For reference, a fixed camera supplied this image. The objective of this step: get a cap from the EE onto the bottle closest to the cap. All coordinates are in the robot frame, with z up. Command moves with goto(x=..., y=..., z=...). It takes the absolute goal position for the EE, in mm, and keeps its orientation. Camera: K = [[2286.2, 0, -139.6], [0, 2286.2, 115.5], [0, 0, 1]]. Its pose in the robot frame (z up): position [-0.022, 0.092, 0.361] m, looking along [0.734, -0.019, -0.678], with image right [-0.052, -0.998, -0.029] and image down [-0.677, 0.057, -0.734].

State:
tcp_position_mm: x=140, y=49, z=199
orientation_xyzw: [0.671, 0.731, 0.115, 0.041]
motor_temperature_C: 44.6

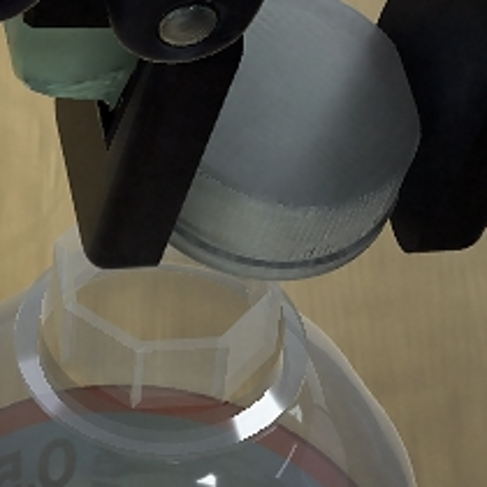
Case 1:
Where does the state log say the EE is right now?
x=140, y=49, z=199
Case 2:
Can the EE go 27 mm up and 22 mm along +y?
goto(x=140, y=71, z=226)
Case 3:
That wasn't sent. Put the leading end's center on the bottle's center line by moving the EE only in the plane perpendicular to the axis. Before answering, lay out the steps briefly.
Now at x=140, y=49, z=199
Move by x=-6, y=9, z=0
x: 140 - 6 = 134
y: 49 + 9 = 58
z: 199 + 0 = 199
Answer: goto(x=134, y=58, z=199)
